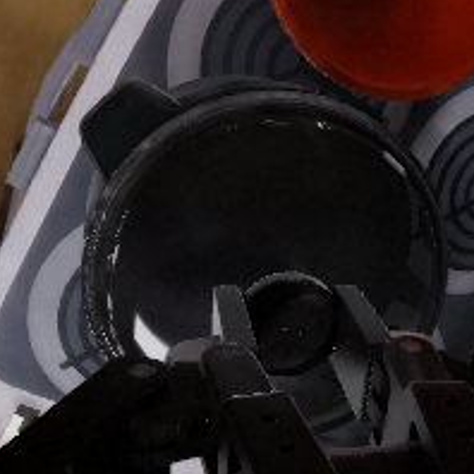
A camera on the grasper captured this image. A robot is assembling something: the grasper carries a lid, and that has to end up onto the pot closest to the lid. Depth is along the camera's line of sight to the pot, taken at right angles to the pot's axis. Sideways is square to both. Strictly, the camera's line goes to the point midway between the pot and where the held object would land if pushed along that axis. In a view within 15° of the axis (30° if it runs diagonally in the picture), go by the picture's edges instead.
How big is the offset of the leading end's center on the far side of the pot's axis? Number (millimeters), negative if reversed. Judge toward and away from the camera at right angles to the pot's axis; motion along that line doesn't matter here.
-1.3
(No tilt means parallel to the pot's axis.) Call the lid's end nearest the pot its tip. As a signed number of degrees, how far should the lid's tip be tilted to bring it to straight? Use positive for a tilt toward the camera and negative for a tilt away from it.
+10°
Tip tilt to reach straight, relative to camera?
10° toward the camera.
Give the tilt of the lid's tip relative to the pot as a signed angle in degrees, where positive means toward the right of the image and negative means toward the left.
+6°
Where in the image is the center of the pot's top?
[256, 259]
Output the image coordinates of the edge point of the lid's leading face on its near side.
[163, 125]
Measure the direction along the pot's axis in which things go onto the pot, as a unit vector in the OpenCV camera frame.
[-0.18, -0.34, 0.92]
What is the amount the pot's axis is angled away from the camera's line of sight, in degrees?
30
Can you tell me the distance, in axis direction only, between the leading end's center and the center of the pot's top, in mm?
18.9
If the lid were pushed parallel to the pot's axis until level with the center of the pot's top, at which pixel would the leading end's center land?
[254, 257]
